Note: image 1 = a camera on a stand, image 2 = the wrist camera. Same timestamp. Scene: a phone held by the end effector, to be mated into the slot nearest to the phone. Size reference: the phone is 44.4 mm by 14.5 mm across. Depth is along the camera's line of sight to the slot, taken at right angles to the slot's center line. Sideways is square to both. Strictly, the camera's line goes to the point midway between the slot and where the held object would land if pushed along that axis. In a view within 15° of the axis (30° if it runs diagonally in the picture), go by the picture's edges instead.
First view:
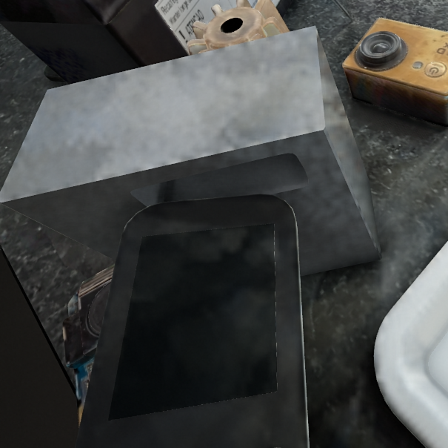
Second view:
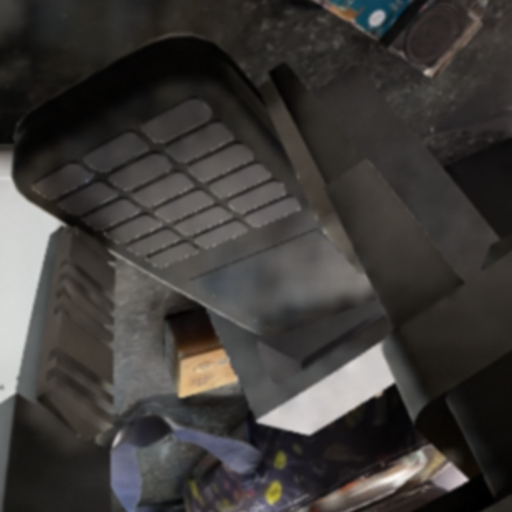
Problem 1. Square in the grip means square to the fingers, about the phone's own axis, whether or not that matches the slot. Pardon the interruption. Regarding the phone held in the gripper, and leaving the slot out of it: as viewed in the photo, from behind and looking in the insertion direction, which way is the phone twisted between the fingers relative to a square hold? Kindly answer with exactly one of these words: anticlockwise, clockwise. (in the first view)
clockwise
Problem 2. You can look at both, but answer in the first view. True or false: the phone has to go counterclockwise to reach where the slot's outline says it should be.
True.
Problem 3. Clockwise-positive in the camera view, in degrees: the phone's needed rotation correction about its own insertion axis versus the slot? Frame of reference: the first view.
-16.1°
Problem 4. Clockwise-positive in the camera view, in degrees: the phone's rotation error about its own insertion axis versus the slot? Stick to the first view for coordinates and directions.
16.1°
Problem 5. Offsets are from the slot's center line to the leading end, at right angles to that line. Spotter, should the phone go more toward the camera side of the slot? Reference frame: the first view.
Yes
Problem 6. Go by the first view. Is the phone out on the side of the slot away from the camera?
Yes
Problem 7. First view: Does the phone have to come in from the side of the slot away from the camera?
Yes
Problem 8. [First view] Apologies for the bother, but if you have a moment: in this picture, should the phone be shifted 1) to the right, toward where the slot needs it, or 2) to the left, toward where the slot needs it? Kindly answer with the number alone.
1
